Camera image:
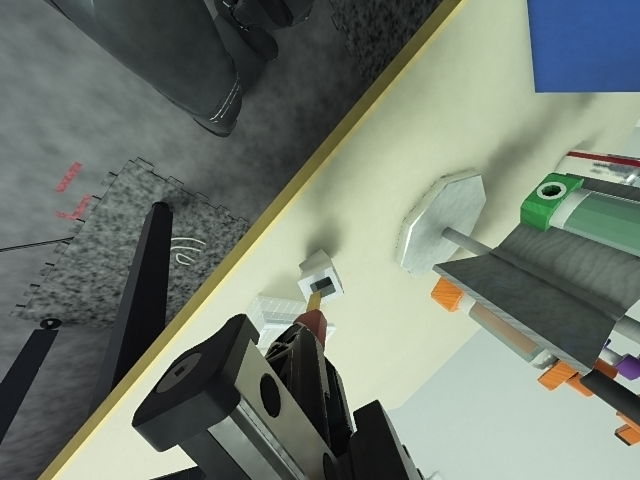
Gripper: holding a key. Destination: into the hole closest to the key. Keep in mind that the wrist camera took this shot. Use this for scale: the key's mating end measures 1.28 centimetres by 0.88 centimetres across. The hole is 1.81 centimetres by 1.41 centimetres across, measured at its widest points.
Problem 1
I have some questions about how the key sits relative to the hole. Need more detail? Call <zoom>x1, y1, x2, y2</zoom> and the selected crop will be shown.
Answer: <zoom>240, 250, 340, 350</zoom>
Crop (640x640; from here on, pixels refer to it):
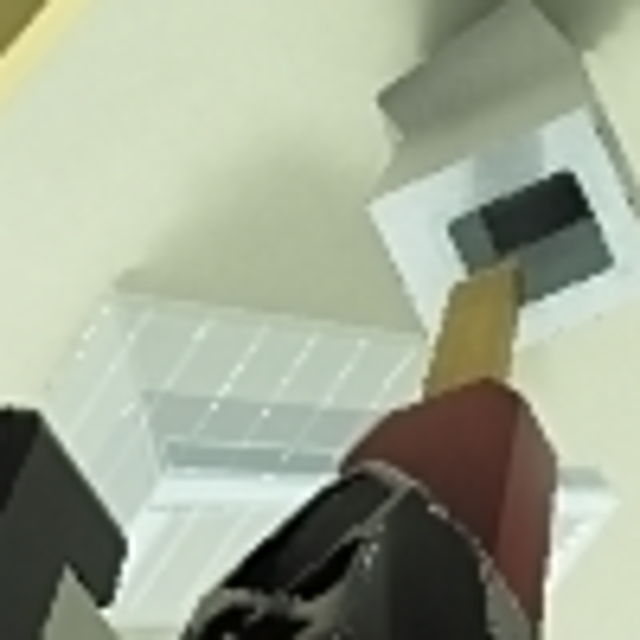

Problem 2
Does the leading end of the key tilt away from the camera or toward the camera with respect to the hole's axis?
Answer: toward

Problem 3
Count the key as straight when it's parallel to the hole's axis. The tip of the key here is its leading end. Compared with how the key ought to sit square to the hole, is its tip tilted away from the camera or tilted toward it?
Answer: Toward it

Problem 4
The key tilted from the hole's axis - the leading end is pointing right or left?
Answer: right

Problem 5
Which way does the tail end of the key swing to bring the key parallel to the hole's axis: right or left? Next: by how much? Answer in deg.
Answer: right, 2°

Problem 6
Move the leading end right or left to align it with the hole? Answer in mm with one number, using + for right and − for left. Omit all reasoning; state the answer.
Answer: 4.5

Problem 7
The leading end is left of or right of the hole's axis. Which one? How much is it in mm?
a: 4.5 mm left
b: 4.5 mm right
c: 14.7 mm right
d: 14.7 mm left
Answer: a

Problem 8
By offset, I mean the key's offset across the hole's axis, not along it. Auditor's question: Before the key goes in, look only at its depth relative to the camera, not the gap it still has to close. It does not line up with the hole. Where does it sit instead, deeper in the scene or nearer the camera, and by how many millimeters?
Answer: Deeper in the scene, 1.7 mm

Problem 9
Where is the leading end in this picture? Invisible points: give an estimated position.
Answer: [489, 274]

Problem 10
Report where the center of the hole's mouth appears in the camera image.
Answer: [530, 244]

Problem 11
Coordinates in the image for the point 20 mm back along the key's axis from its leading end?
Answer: [467, 375]

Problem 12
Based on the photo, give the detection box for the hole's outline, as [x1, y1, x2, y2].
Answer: [442, 165, 618, 322]

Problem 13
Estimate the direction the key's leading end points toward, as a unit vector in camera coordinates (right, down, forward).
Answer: [0.10, -0.30, 0.95]

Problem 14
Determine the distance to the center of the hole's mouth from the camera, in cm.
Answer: 17.7 cm

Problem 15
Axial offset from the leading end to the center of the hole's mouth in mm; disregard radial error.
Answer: Hard to tell from this far: probably 2 to 21 mm. A closer look would settle it.

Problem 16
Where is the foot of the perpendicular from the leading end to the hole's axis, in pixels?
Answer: [528, 265]

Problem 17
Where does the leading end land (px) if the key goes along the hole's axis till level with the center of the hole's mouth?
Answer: [493, 252]
